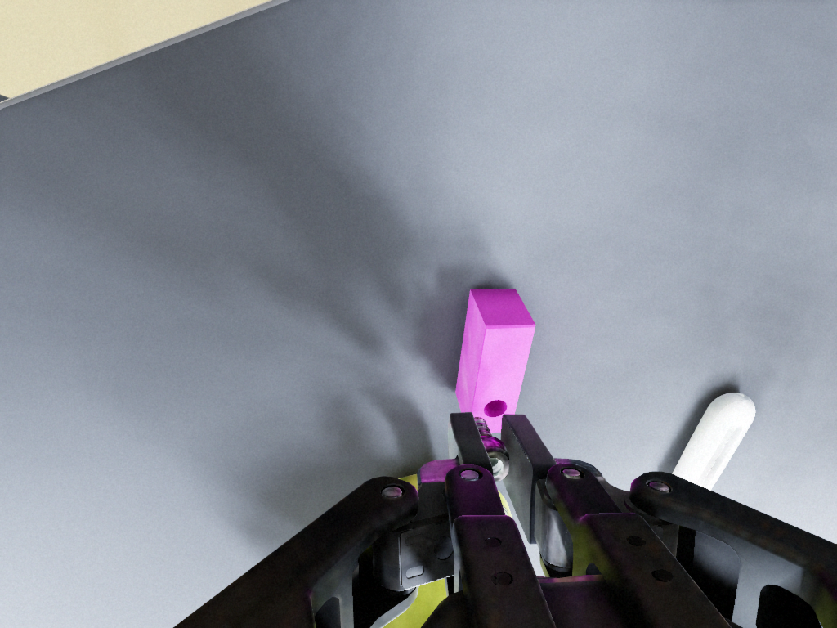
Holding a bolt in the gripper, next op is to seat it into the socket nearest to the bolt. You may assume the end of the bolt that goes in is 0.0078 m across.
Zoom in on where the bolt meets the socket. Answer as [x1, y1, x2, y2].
[420, 360, 550, 490]
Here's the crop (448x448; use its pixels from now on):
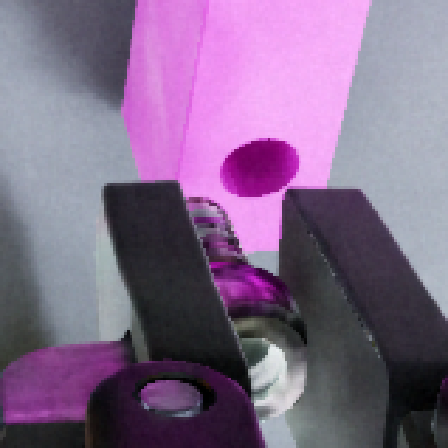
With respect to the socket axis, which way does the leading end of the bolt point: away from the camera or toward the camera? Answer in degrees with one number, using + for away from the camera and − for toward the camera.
17
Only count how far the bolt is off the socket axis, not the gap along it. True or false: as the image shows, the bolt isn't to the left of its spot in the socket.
False
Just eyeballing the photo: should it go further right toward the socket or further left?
It should go further right.
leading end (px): [193, 231]
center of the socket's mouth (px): [259, 168]
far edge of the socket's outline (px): [268, 195]
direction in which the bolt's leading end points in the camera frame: [-0.09, -0.30, 0.95]
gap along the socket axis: 5 mm
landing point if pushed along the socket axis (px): [182, 194]
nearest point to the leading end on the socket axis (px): [272, 204]
